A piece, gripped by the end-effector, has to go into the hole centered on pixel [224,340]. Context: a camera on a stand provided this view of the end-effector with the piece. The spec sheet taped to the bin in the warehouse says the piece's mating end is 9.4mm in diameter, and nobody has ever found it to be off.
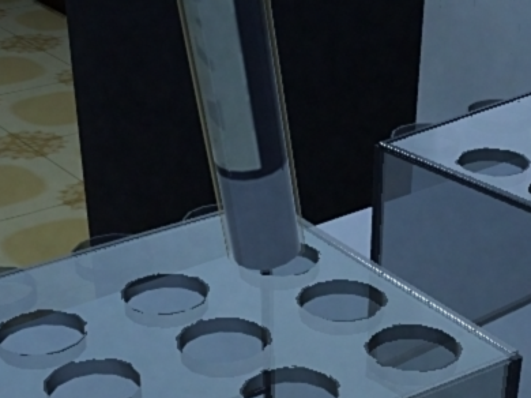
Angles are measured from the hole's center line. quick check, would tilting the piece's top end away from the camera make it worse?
no
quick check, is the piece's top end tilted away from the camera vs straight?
no
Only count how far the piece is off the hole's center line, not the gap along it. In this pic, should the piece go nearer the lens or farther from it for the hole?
Farther
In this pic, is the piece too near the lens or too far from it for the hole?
Too near
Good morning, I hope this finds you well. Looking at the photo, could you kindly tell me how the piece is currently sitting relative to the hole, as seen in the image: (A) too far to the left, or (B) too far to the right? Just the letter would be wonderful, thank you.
B
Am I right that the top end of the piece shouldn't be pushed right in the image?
No
